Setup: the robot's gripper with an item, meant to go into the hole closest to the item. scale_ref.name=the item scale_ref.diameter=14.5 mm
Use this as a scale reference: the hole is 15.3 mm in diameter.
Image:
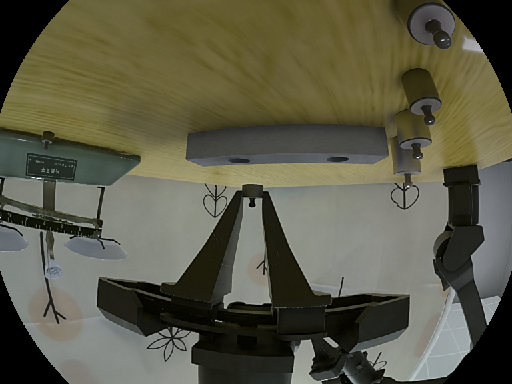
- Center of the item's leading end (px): [252, 185]
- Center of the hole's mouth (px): [239, 160]
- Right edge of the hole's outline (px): [250, 161]
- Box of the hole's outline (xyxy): [228, 158, 250, 163]
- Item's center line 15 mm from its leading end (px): [252, 207]
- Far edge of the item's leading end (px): [252, 186]
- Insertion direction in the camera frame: [0.01, -1.00, 0.06]
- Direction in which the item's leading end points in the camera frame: [0.03, -1.00, 0.09]
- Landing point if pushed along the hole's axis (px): [253, 161]
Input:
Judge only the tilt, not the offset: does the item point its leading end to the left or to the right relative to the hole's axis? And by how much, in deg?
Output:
Right, 1 degree
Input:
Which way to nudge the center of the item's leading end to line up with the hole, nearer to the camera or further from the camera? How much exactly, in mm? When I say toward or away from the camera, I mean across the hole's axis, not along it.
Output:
Hard to tell from this view: somewhere between 12.0 mm nearer and 1.0 mm further. A closer look or another angle would help.
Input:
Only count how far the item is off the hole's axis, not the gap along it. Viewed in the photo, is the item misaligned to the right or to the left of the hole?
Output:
Right
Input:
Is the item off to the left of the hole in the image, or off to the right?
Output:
It's off to the right.
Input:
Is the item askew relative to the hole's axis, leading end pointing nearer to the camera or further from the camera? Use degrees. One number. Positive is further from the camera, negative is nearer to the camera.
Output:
+2
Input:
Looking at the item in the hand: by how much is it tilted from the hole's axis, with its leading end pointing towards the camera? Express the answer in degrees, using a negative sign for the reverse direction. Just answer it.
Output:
-2
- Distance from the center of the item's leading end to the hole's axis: 9.7 mm
